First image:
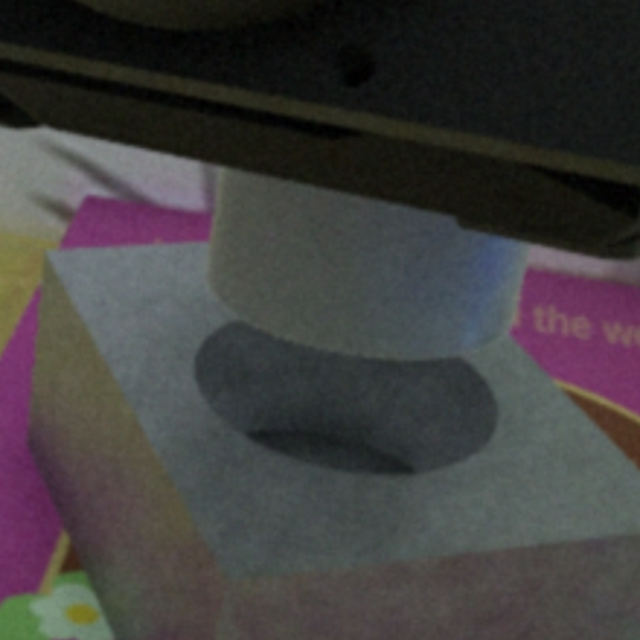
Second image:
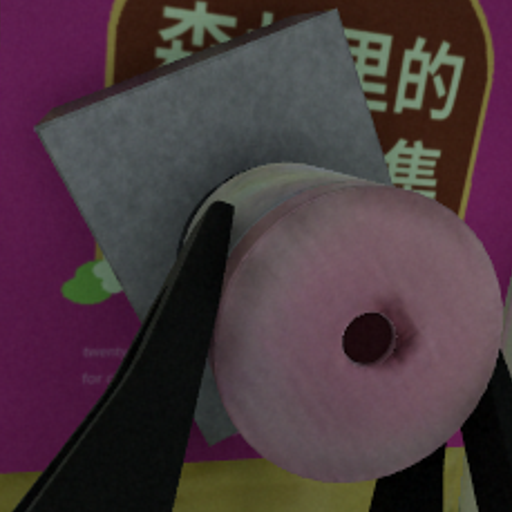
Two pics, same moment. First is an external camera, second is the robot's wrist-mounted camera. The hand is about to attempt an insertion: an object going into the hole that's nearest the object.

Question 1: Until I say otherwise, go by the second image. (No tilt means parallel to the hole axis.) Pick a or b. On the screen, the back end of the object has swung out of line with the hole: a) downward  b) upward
b
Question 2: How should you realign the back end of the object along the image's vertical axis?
Tilt it down
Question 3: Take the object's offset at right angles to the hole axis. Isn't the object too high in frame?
Yes
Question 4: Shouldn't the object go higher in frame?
No
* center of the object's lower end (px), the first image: (356,300)
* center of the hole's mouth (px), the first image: (345,385)
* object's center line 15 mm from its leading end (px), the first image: (373,209)
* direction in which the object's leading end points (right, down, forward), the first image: [-0.08, 0.88, 0.47]
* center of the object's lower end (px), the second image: (284,265)
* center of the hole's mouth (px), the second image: (274,259)
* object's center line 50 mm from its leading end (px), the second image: (357,329)
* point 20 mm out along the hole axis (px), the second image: (294,286)
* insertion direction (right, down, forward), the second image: [-0.32, -0.29, 0.90]
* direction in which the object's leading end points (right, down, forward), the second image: [-0.30, -0.16, 0.94]
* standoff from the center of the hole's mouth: 13.9 mm
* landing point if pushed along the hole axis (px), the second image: (271,247)
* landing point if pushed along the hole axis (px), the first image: (339,374)
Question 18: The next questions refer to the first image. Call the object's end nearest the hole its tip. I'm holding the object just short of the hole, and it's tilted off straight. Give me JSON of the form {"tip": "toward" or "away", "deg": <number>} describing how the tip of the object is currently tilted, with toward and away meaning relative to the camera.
{"tip": "toward", "deg": 7}
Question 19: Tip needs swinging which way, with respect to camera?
Away from the camera.
